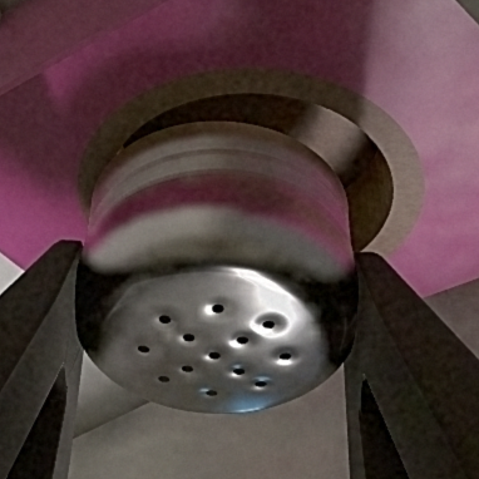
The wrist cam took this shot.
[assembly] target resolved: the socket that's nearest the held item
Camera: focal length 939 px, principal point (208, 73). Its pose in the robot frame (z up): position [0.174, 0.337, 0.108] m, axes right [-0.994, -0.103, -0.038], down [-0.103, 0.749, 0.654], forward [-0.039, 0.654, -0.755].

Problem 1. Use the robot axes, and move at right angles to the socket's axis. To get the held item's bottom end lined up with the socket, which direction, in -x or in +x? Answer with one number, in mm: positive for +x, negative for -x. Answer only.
-3.7
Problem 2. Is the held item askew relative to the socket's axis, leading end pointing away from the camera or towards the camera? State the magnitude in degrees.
away, 2°
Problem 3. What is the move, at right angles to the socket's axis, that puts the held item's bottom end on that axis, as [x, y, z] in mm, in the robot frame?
[-3.7, -2.2, 0.0]
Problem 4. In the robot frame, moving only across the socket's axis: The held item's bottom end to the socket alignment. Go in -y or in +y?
-y
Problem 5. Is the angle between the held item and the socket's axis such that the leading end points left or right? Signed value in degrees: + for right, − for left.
0
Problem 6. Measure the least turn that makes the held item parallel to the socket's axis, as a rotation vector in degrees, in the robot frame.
[-2, 0, 0]
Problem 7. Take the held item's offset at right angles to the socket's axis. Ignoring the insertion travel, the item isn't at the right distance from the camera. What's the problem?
It's too far from the camera.
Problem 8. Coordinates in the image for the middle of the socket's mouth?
(249, 198)
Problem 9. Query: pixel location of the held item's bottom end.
(219, 215)
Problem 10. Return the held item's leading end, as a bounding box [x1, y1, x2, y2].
[92, 120, 347, 296]
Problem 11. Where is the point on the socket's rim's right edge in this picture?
(392, 202)
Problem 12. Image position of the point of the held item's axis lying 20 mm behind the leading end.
(215, 346)
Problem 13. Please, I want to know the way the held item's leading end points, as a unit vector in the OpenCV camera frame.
[0.03, -0.62, 0.78]
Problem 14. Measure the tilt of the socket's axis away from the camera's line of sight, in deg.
48°
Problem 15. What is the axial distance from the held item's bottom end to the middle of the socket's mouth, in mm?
1.5 mm
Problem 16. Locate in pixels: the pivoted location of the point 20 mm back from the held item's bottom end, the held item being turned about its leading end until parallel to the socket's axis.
(214, 350)
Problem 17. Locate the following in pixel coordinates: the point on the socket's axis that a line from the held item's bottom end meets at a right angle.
(249, 207)
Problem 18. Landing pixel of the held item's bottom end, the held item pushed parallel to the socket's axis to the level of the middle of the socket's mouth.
(219, 207)
